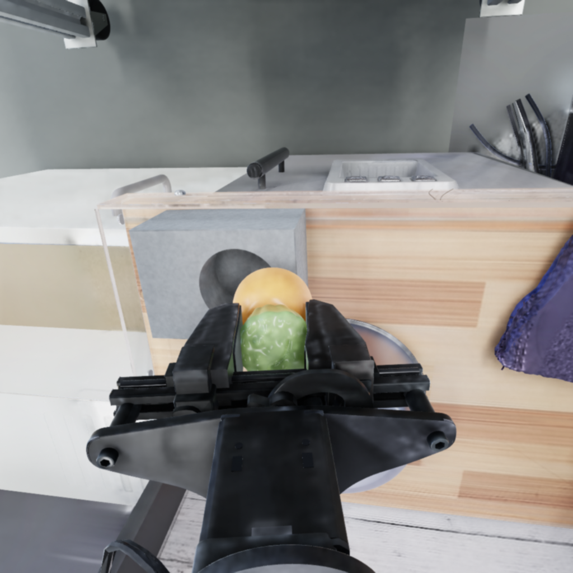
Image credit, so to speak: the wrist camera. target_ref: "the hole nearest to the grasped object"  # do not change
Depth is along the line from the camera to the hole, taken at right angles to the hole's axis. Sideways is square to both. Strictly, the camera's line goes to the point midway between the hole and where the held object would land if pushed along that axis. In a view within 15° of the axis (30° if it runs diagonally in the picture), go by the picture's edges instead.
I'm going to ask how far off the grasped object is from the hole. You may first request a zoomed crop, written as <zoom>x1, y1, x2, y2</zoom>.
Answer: <zoom>150, 180, 410, 440</zoom>
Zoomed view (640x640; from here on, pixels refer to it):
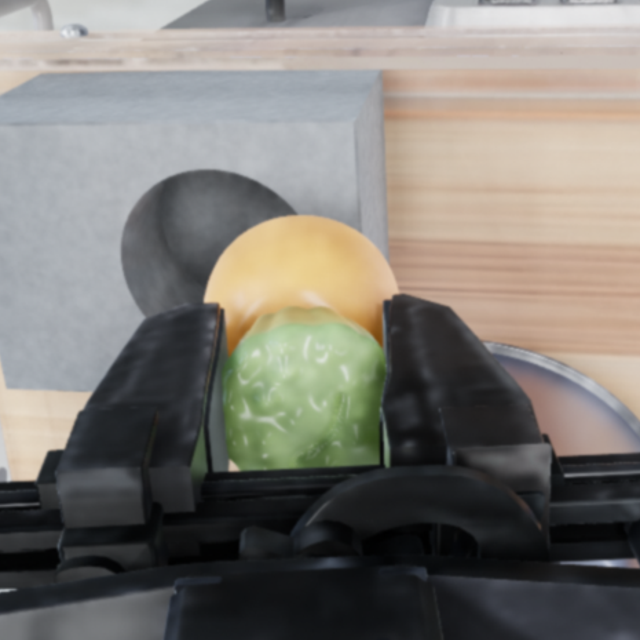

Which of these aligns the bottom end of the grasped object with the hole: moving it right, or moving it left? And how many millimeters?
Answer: left, 18.5 mm

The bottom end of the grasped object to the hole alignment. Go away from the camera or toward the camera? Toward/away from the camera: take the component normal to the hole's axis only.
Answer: away

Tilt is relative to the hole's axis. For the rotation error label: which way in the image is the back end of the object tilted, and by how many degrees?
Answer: Right, 9.5°

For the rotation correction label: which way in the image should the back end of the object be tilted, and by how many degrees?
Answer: Left, 9.5°

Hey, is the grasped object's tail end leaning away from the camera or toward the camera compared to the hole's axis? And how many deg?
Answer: toward, 5.6°

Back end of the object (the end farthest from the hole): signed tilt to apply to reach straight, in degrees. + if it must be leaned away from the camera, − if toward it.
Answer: 5.6°

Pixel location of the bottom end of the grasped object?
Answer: [302, 302]

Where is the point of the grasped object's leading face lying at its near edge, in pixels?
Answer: [344, 221]

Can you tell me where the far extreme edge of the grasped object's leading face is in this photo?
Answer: [262, 377]

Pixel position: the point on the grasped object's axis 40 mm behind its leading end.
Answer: [303, 412]

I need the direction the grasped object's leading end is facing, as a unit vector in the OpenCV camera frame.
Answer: [-0.04, -0.40, 0.92]

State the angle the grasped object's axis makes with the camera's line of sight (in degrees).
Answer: 25.8°

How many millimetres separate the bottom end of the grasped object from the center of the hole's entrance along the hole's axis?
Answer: 13.5 mm

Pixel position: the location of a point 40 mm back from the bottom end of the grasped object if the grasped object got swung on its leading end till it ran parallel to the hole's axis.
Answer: [256, 412]

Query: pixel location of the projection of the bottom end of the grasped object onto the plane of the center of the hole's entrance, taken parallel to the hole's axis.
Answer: [313, 273]
